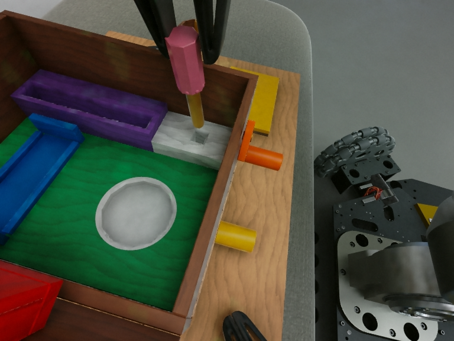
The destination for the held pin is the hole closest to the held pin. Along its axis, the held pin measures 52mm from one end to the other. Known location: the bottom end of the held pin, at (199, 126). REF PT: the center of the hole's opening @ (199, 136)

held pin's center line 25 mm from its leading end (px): (192, 92)
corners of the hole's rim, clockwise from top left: (194, 129), (208, 133), (204, 143), (190, 140)
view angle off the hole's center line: 39.5°
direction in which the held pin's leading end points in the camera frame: [0.01, 0.44, 0.90]
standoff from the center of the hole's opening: 8.9 mm
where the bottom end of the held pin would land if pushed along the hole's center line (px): (199, 136)
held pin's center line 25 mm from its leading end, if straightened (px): (199, 88)
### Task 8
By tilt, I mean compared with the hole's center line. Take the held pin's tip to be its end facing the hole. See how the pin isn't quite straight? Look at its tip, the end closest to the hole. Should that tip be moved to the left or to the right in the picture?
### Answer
Left
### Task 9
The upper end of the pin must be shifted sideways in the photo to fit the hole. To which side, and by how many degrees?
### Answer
Right, 7.0°
